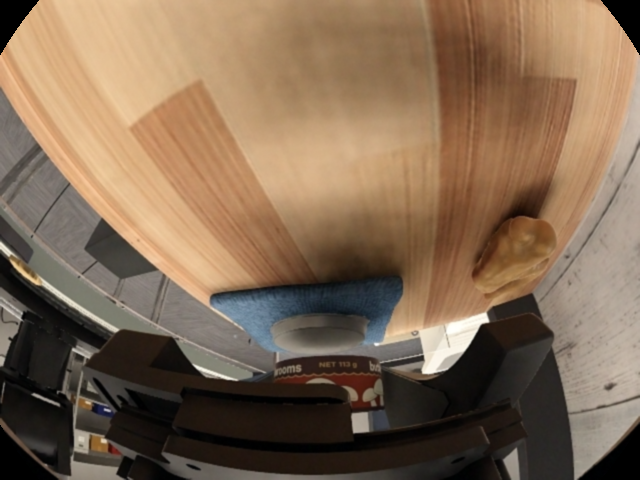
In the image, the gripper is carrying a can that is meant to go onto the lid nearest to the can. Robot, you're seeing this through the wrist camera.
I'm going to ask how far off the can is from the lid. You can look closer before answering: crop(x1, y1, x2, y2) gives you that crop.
crop(250, 240, 450, 440)
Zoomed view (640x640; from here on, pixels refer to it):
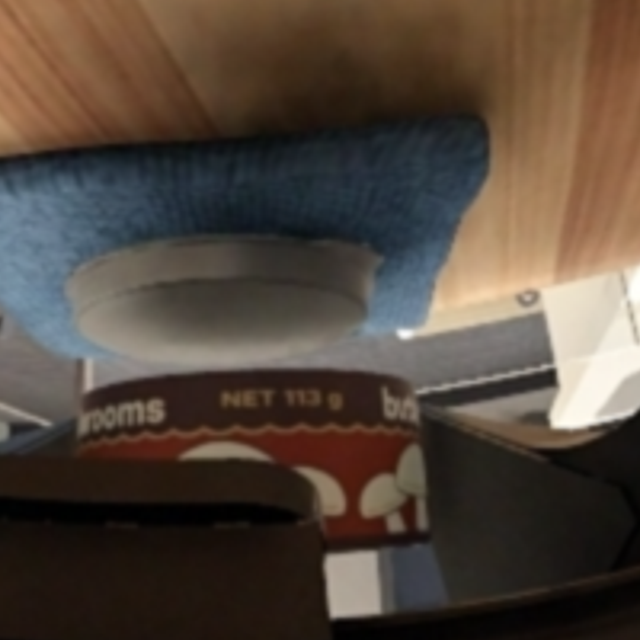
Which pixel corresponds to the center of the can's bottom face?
[247, 407]
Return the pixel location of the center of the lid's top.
[221, 330]
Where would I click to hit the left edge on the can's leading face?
[81, 407]
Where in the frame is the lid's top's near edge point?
[217, 280]
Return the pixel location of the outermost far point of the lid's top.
[224, 365]
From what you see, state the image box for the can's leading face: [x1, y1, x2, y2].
[79, 368, 415, 433]
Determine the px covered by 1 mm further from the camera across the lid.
1.3
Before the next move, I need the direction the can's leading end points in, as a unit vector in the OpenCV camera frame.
[-0.02, -0.77, 0.64]
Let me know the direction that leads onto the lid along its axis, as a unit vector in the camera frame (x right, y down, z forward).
[-0.04, -0.77, 0.64]
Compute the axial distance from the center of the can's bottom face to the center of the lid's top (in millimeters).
18.7 mm
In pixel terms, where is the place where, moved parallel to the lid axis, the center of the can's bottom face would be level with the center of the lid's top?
[243, 319]
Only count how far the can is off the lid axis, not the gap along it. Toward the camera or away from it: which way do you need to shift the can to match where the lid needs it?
Away
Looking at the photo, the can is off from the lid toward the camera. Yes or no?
Yes
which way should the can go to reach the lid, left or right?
left
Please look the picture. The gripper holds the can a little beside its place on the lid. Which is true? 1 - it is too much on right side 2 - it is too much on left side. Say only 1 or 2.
1
